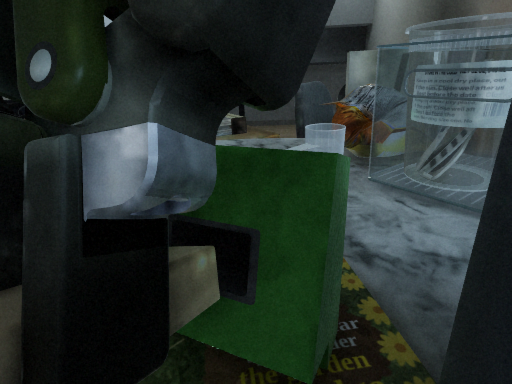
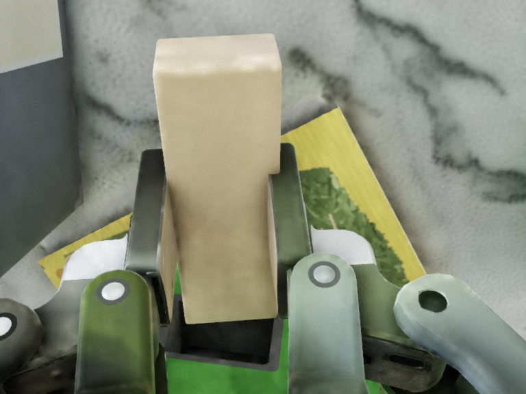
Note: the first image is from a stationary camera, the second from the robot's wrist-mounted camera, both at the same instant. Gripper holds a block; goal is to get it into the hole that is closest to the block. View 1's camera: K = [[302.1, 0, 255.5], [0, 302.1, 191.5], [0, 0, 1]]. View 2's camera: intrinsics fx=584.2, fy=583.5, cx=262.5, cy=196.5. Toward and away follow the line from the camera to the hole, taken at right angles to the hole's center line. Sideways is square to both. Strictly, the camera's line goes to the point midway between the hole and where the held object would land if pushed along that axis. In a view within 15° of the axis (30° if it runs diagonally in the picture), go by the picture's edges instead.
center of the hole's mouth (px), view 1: (207, 256)
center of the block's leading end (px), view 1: (180, 271)
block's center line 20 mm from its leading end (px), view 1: (129, 295)
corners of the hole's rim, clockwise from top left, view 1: (172, 219), (251, 234), (246, 297), (169, 274)
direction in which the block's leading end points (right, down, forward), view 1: [0.36, -0.03, 0.93]
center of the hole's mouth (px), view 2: (221, 330)
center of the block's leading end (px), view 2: (230, 301)
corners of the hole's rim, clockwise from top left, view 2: (179, 299), (275, 311), (267, 365), (161, 351)
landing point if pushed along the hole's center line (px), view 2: (230, 324)
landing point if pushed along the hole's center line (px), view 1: (200, 262)
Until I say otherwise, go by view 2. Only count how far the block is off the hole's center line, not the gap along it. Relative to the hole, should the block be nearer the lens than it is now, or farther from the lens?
Nearer
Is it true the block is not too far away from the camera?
No
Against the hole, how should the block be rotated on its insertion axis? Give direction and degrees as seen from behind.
Clockwise 12°
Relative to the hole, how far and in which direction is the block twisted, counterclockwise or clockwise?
It's twisted 12° counterclockwise.
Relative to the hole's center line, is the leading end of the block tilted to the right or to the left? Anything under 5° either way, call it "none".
none
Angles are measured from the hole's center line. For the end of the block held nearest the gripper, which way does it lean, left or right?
left
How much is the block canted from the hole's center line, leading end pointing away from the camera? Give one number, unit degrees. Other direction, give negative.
1
